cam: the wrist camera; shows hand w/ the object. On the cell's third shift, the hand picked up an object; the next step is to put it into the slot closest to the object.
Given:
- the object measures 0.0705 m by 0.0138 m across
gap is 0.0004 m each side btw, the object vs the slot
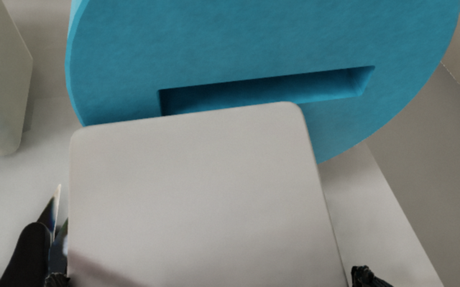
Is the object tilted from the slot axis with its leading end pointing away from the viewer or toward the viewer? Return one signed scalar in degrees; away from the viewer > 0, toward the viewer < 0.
-13

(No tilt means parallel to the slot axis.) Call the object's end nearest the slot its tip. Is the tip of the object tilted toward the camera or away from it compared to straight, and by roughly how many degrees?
Toward the camera, 13°

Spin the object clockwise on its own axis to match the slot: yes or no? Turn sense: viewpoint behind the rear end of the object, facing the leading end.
yes

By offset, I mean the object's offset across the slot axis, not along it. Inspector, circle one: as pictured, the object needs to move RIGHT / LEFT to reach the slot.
Right

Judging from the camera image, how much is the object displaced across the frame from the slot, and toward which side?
27.1 mm toward the left

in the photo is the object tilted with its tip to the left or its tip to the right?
right

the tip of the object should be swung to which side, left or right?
left

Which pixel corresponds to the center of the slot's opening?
[268, 93]

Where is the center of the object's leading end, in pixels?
[189, 121]

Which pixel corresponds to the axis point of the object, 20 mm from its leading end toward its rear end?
[196, 181]

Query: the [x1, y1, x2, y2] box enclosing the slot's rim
[155, 64, 376, 120]

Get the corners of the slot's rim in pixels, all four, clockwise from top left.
[155, 89], [376, 64], [361, 95], [161, 120]

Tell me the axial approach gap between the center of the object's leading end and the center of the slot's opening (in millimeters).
4.4

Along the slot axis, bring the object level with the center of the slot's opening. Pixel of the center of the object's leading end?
[187, 111]

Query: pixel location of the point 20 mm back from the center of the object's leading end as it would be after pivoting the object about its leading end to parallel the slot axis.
[197, 174]
